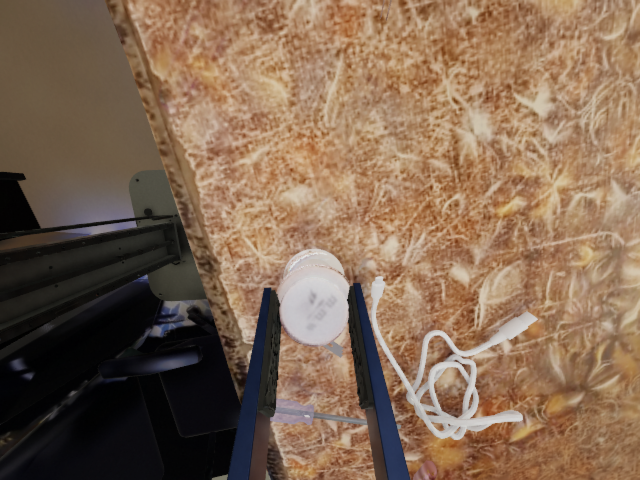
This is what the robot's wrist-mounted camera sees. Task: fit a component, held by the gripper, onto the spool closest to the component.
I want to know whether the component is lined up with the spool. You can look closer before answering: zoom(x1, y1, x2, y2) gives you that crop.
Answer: zoom(220, 210, 400, 390)
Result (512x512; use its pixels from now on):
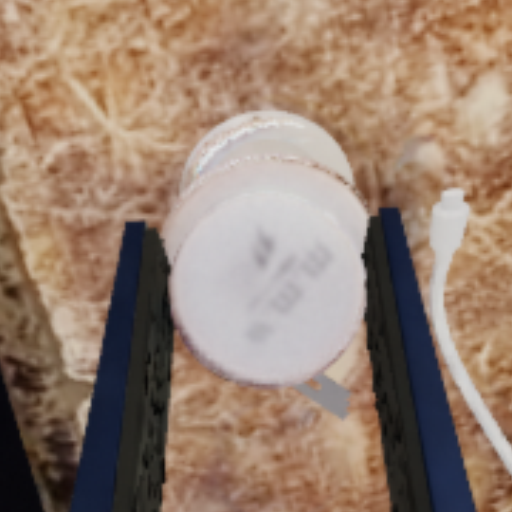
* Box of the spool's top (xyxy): [157, 154, 383, 364]
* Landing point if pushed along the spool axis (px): [267, 253]
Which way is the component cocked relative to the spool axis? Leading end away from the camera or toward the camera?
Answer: Away
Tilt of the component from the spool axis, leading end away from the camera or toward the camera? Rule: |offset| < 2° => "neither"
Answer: Away
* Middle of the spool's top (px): [271, 263]
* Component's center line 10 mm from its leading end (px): [267, 292]
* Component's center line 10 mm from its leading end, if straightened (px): [269, 301]
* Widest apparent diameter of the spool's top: 226 px
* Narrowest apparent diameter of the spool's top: 208 px
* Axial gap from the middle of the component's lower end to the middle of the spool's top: 10.2 mm
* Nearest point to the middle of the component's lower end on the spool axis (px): [272, 286]
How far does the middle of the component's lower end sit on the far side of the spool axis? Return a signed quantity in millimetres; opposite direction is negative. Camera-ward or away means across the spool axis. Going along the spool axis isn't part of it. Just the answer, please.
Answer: -2.5
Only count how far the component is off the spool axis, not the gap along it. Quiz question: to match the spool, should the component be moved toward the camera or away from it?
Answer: Away from it
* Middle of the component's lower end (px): [268, 275]
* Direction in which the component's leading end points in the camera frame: [-0.01, -0.02, 1.00]
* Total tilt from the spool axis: 10°
